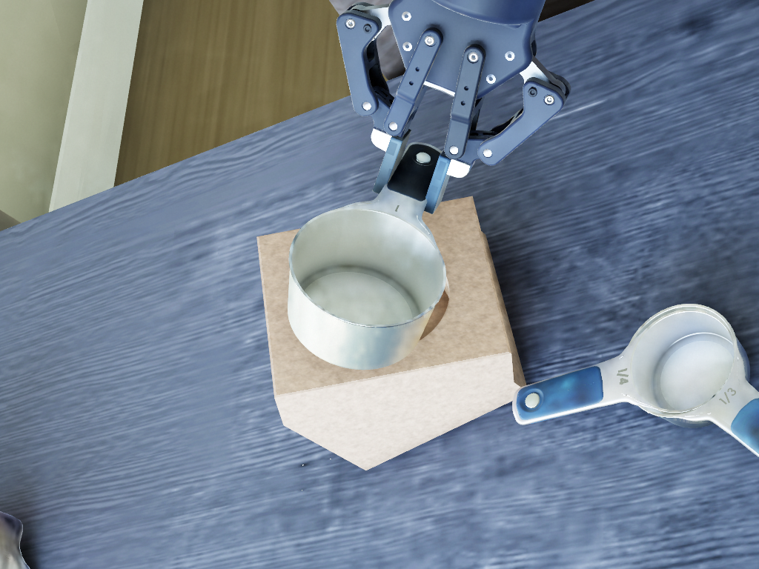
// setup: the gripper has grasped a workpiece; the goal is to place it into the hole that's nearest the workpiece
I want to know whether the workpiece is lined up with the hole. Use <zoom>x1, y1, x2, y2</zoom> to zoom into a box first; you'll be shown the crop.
<zoom>250, 229, 590, 569</zoom>
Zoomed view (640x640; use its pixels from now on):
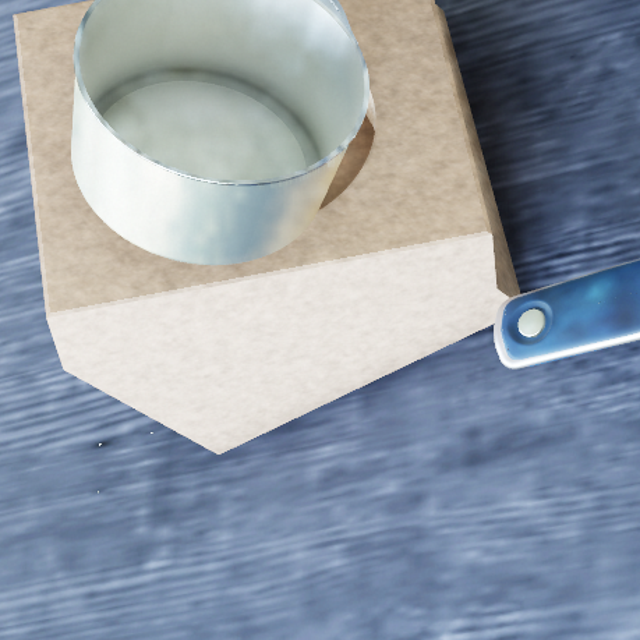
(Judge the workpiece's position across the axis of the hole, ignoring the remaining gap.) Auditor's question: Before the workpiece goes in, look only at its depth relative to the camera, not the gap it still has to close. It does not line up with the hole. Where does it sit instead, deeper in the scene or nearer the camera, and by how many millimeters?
Nearer the camera, 30 mm
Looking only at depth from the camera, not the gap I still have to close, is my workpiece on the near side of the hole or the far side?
It's on the near side.
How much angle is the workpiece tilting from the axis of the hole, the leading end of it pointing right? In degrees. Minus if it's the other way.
-17
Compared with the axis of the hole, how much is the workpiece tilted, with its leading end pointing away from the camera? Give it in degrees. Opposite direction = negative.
0
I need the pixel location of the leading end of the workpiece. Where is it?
(198, 165)
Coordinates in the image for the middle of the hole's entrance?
(245, 127)
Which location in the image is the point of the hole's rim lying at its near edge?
(268, 230)
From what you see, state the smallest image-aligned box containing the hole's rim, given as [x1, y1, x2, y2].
[116, 26, 374, 234]
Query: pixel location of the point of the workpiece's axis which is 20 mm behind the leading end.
(209, 122)
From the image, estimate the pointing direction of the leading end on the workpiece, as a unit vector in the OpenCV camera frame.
[-0.17, 0.65, 0.74]
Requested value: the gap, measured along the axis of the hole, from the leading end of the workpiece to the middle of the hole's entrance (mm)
25
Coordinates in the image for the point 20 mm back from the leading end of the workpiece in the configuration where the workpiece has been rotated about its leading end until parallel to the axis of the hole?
(189, 125)
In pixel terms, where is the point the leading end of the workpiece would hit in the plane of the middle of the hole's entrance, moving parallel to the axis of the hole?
(209, 212)
